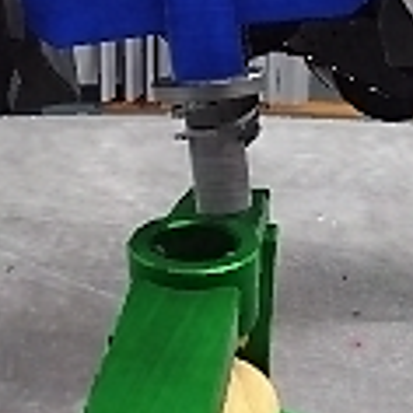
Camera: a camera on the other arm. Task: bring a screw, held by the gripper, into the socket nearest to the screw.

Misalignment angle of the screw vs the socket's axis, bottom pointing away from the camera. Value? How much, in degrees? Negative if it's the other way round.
-8
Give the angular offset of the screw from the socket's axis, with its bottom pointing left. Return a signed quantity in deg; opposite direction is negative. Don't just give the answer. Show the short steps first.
Bottom at [225, 213]
30 mm back along its center line: [208, 77]
If it were straight, that would be at [228, 79]
The difference has a component of 19.6 px left
At about 4.9 px/mm, that's 19.6 / 4.9 = 4.0 mm
Its top leans asin(4.0 / 30) = 8° that way, so its bottom points right
Answer: -8
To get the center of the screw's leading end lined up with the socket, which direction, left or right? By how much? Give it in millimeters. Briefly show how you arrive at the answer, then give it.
Bottom at [225, 213], socket at [194, 240]
Gap along the axis ≈ 8.2 mm
Pushed straight in, it lands at [224, 246]
Its miss has a component of 30.4 px right
Scale that way ≈ 4.49 px/mm
Offset = 30.4 / 4.49 = 6.8 mm
Answer: left, 6.8 mm
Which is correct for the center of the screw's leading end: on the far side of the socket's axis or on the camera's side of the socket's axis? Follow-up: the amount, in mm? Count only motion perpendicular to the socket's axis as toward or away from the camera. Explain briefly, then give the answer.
Bottom at [225, 213], socket at [194, 240]
Gap along the axis ≈ 8.2 mm
Pushed straight in, it lands at [224, 246]
Its miss has a component of 6.1 px towards the camera
Scale that way ≈ 1.96 px/mm
Offset = 6.1 / 1.96 = 3.1 mm
Answer: camera's side, 3.1 mm
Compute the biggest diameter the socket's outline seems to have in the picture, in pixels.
90 px
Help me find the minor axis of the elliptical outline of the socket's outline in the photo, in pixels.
39 px
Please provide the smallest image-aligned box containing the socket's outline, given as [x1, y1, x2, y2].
[149, 221, 239, 260]
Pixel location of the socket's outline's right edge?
[239, 241]
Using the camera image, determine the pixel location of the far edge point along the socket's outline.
[195, 221]
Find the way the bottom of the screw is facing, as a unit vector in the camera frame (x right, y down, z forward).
[0.11, 0.87, 0.48]
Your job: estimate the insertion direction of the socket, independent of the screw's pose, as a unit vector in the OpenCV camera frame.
[-0.03, 0.81, 0.59]
